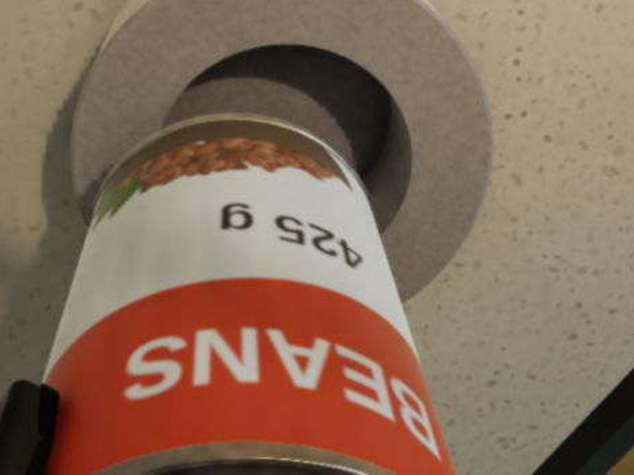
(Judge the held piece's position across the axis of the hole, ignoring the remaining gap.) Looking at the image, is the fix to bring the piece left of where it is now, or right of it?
The fix is to bring it right.

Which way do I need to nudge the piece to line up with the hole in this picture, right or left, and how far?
Right, 15.0 mm

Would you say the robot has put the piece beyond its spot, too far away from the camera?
Yes

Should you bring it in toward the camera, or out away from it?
In toward the camera

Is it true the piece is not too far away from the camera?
No
